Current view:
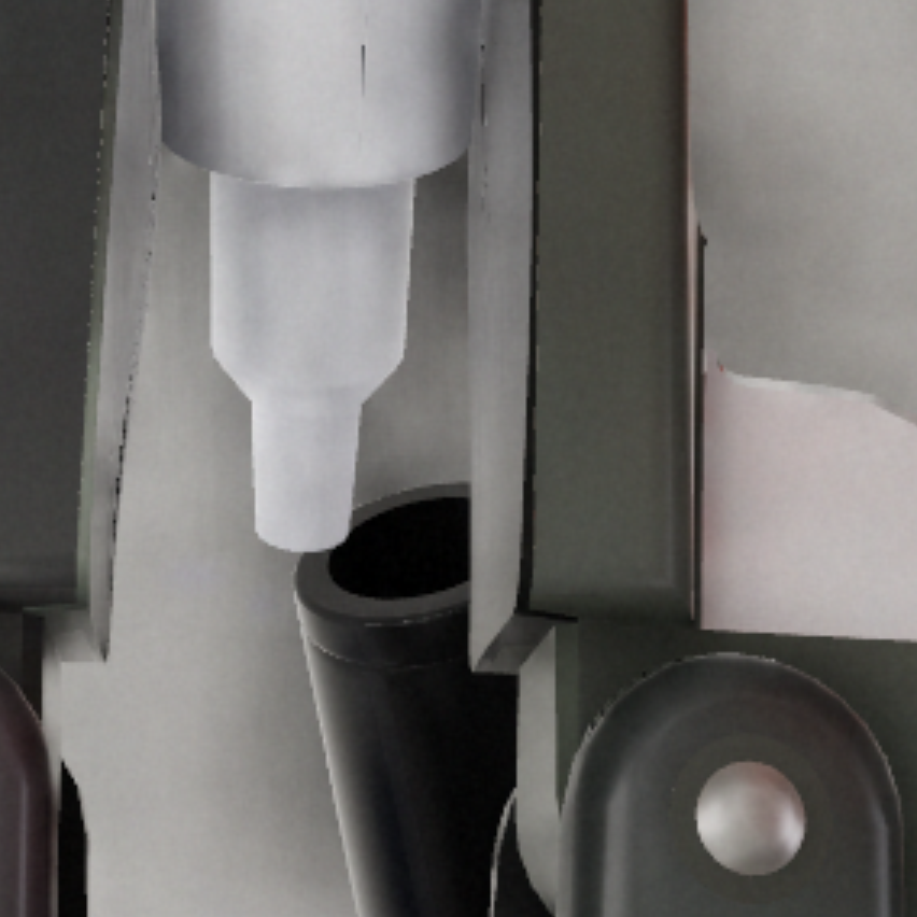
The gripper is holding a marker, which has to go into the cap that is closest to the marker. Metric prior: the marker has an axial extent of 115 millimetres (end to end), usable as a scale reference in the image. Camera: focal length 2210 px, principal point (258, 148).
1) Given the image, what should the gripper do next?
Tilt the marker's tail end 15° left and 2° to the far side, pivoting on its leading end. Move the marker 6.5 mm right and 2.1 mm to the far side. Then slide it straight in.
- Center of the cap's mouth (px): (420, 546)
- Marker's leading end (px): (302, 544)
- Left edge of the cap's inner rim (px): (328, 571)
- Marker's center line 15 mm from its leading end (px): (309, 296)
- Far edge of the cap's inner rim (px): (406, 503)
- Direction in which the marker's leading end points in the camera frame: [-0.02, 0.94, 0.33]
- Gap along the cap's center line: 3.2 mm
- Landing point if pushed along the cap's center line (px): (316, 594)
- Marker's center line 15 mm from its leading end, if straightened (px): (234, 303)
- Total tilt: 15°
